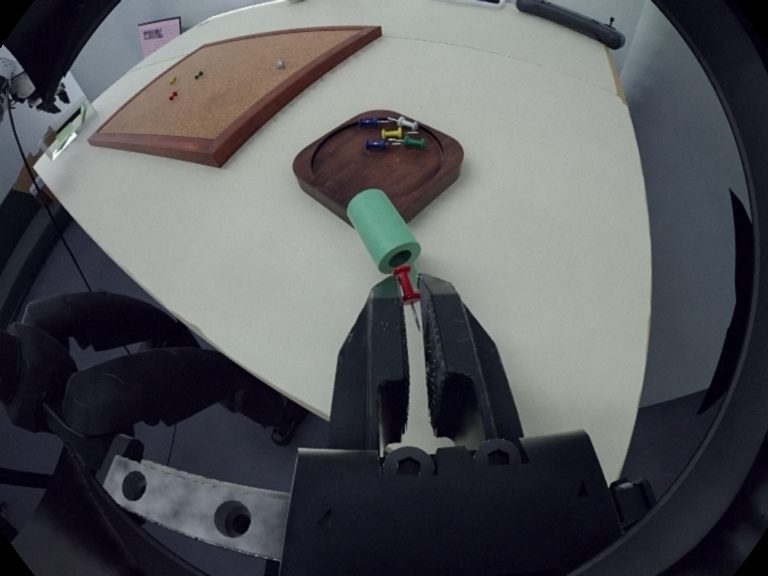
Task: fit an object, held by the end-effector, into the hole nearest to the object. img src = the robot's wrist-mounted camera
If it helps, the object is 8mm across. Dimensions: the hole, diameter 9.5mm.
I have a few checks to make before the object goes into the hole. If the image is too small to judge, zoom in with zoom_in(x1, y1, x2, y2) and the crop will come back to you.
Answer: zoom_in(320, 230, 460, 370)
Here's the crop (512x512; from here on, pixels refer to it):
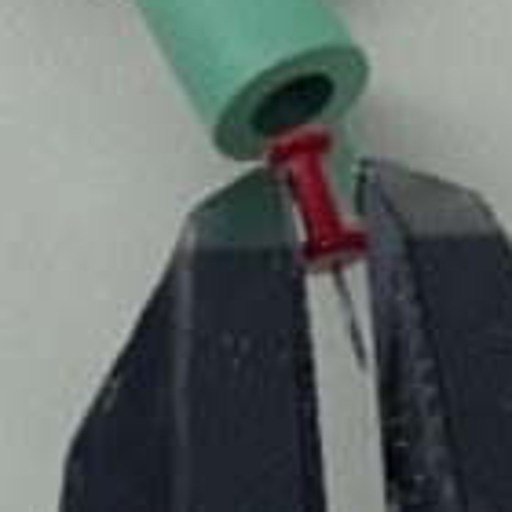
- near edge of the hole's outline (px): (280, 85)
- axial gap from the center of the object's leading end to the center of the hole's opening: 0.005 m
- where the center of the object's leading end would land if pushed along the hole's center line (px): (275, 105)
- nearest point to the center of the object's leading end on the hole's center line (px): (315, 141)
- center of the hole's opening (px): (293, 105)
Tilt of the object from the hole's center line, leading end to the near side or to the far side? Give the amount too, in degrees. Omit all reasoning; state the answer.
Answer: near side, 3°
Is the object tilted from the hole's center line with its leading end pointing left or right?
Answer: right
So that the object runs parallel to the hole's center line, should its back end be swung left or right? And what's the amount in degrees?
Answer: right, 13°
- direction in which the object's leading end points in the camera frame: [-0.24, -0.90, 0.36]
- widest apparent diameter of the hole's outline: 95 px
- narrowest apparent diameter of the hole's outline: 46 px
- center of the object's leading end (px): (297, 141)
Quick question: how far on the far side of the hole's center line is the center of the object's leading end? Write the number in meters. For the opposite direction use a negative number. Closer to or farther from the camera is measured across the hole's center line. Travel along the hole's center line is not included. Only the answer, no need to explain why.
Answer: -0.002
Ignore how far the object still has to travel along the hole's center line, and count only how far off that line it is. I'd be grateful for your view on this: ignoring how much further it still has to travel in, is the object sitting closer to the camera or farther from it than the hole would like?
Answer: closer
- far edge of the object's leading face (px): (305, 153)
